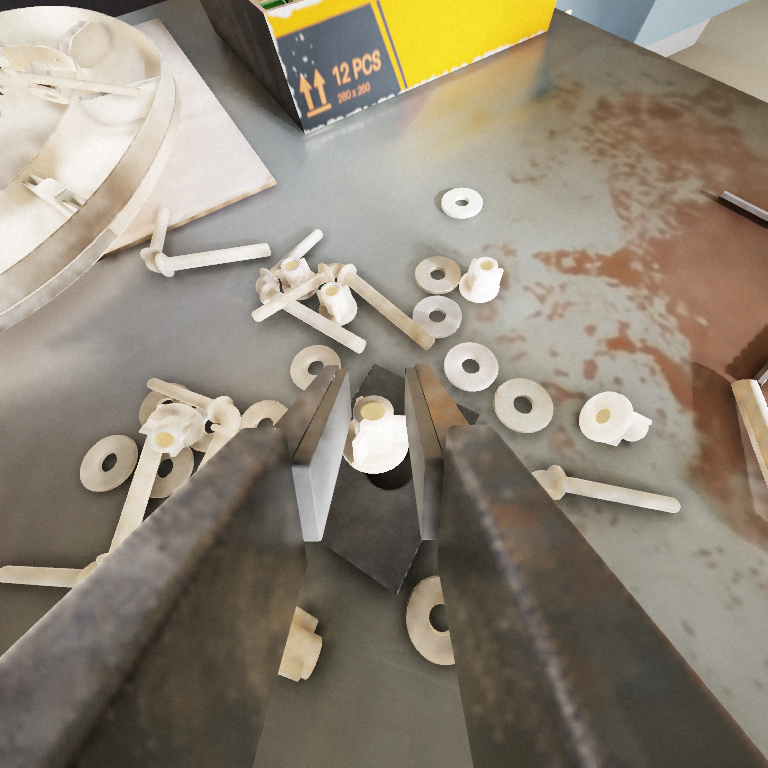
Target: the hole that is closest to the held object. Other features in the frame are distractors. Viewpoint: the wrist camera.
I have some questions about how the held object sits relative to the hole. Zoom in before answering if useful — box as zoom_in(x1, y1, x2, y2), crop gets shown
zoom_in(300, 390, 440, 530)
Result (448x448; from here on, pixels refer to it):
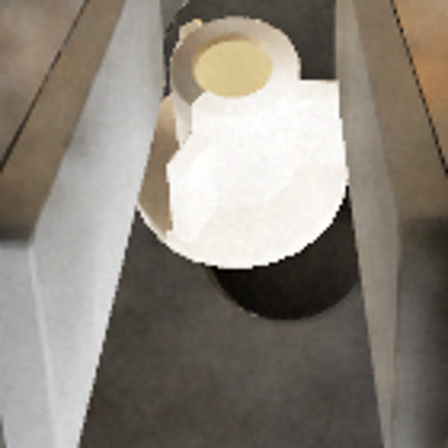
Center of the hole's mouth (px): (283, 225)
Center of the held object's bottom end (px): (239, 167)
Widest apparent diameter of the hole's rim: 185 px
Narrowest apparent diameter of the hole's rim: 179 px
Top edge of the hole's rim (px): (283, 135)
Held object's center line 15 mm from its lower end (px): (235, 86)
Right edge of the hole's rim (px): (374, 224)
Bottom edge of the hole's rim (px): (284, 321)
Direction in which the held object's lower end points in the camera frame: [0.01, 0.69, 0.72]
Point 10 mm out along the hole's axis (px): (279, 216)
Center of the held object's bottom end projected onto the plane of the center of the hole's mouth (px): (258, 200)

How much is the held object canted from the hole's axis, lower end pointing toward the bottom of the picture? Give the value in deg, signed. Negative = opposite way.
+22

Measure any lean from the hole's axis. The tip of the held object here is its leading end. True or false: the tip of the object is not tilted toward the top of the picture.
True

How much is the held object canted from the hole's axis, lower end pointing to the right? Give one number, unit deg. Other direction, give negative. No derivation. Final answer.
-3

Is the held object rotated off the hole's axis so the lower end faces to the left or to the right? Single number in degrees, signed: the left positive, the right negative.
+3

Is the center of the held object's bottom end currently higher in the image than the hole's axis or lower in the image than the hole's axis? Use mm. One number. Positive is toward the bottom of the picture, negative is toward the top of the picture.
-3.4
